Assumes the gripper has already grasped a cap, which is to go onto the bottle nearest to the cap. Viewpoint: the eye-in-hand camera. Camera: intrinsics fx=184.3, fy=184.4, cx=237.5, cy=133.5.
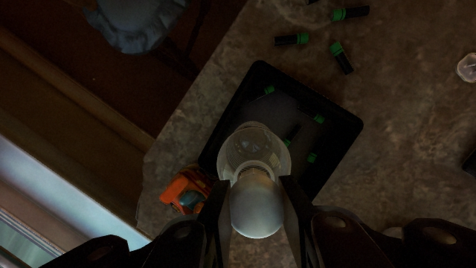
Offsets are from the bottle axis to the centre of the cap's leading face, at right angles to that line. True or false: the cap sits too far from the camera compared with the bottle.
False
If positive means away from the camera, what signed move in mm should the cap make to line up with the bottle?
+3 mm
